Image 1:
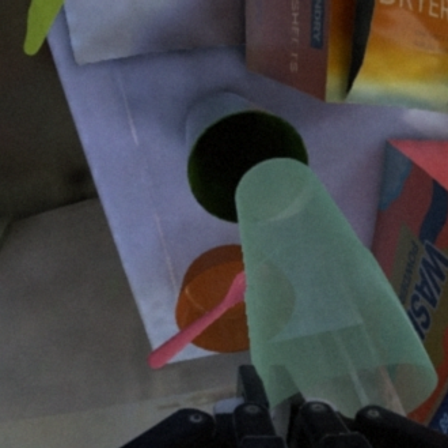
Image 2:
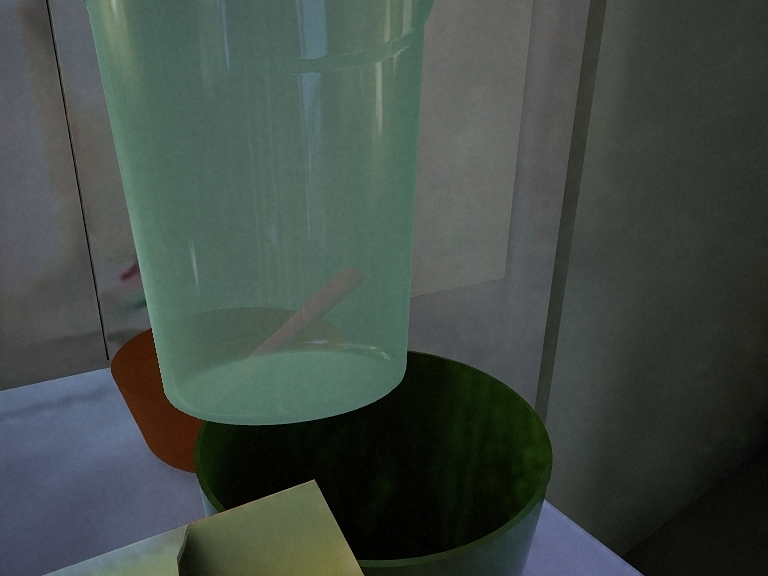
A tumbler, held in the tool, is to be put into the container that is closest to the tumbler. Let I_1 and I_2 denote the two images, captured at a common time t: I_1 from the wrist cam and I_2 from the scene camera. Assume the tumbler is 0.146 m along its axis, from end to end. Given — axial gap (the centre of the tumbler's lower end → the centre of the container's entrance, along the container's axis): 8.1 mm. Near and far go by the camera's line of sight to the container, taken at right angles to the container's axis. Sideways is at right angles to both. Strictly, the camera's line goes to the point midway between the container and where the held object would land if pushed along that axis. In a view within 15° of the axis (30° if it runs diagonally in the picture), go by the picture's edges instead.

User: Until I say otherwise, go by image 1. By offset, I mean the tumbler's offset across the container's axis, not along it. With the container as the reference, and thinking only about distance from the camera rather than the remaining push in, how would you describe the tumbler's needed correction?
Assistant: Closer to the camera
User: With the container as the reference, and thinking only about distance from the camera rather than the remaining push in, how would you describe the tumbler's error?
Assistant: Further from the camera than the target
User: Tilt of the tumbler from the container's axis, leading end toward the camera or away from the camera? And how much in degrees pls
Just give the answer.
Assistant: 8° toward
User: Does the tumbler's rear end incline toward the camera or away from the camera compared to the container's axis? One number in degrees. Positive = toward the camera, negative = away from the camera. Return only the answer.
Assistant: -8
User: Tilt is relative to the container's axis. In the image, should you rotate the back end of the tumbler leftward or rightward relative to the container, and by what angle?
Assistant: Rightward, 6°
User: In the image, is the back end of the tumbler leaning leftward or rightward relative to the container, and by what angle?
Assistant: Leftward, 6°
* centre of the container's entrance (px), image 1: (249, 170)
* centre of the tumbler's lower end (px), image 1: (276, 192)
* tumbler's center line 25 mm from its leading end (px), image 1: (286, 217)
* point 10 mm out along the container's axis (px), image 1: (253, 176)
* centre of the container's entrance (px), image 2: (374, 422)
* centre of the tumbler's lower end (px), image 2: (290, 380)
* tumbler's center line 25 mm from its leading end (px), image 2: (283, 272)
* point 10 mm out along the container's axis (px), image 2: (375, 383)
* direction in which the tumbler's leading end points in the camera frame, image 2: [0.03, 0.99, 0.15]
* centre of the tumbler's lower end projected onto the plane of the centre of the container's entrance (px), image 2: (292, 410)
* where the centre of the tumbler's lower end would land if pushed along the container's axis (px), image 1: (273, 186)
